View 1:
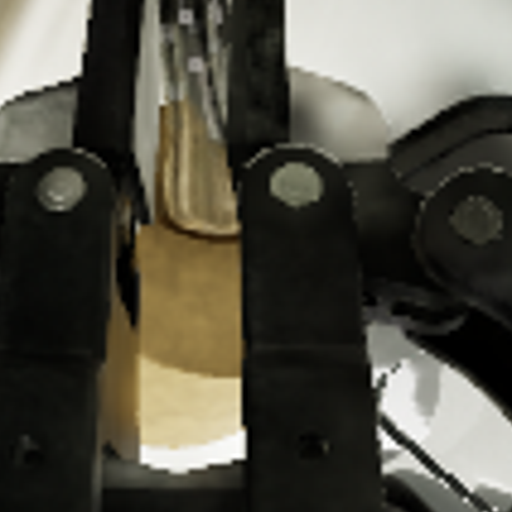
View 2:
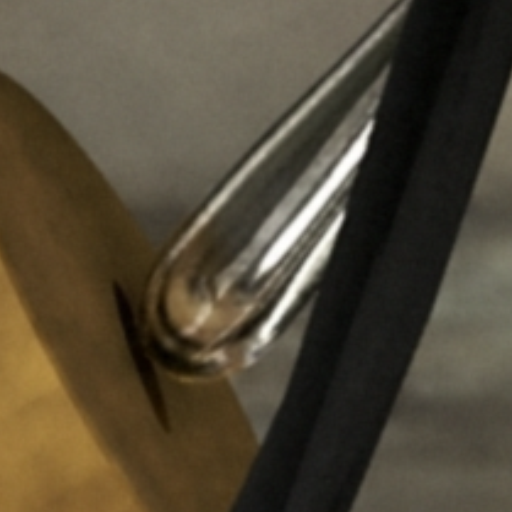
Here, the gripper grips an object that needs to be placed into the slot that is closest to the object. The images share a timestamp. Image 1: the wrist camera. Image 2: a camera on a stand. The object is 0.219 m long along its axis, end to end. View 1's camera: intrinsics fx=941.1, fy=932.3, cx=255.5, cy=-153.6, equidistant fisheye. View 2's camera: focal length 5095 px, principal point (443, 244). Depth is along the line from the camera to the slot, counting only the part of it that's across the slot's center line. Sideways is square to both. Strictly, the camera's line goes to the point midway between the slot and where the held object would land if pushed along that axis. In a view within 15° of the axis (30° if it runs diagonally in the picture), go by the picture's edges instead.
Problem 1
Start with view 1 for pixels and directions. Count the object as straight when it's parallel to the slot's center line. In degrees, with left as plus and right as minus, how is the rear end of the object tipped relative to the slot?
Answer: +13.8°

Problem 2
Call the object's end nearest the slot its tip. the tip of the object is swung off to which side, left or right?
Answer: right

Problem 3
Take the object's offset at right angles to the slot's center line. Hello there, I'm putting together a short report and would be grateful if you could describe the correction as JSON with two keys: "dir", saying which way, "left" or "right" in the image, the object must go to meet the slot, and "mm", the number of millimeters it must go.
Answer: {"dir": "left", "mm": 3.4}

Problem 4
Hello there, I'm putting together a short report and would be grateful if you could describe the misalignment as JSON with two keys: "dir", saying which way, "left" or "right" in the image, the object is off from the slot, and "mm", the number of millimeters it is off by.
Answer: {"dir": "right", "mm": 3.4}

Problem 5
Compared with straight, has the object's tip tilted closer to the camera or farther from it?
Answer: Farther from the camera.
